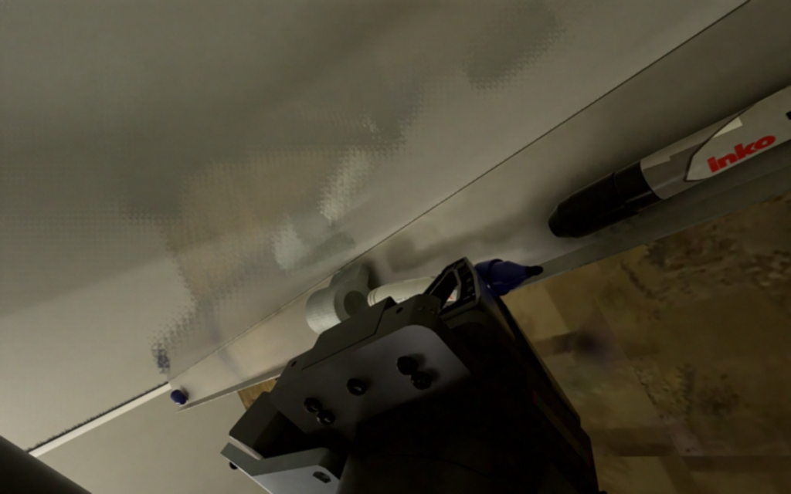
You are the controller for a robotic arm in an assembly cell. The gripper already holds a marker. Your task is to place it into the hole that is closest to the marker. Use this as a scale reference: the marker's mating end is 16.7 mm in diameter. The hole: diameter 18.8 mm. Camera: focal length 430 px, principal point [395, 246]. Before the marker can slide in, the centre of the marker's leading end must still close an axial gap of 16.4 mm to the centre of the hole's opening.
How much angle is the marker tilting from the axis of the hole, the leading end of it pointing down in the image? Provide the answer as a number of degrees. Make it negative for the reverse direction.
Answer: -2
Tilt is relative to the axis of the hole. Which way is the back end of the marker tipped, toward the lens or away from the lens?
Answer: Toward the lens
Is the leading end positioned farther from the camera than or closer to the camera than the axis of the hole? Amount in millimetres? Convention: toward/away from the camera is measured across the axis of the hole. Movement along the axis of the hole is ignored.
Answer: 5 mm farther
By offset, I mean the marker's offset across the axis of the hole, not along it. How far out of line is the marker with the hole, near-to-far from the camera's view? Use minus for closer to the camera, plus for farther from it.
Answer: +5 mm
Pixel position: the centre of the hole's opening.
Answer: [355, 304]
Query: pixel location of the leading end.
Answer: [375, 299]
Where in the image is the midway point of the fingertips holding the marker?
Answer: [467, 281]
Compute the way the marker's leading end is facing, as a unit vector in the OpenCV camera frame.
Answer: [-0.59, 0.20, 0.78]
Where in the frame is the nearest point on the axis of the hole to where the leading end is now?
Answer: [369, 300]
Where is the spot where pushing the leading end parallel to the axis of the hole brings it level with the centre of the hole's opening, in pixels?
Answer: [361, 303]
